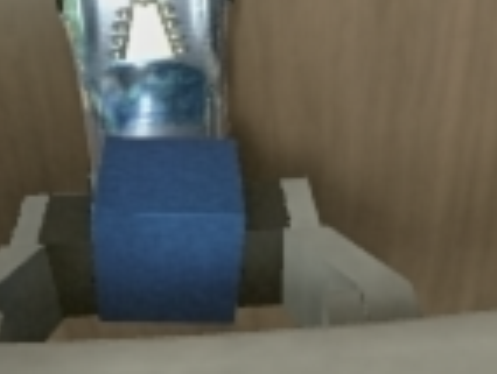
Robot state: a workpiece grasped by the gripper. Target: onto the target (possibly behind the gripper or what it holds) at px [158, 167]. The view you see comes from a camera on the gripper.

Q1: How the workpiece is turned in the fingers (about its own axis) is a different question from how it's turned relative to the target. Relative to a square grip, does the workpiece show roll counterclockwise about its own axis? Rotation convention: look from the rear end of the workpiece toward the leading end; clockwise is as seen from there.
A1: no
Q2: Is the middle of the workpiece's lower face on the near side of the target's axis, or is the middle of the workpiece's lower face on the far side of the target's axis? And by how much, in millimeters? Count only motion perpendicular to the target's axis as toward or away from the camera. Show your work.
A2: Leading end at (168, 190), target at (158, 167)
Gap along the axis ≈ 2.0 mm
Pushed straight on, it lands at (168, 184)
Its miss has a component of 17.0 px to the far side
Scale that way ≈ 4.18 px/mm
Offset = 17.0 / 4.18 = 4.1 mm
Answer: far side, 4.1 mm
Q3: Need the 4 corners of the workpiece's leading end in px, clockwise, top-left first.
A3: (103, 135), (235, 137), (227, 240), (108, 238)
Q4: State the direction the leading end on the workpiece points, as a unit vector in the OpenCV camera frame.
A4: [0.00, -0.59, 0.81]
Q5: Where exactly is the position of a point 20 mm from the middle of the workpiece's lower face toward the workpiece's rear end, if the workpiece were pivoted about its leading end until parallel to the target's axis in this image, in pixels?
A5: (168, 255)
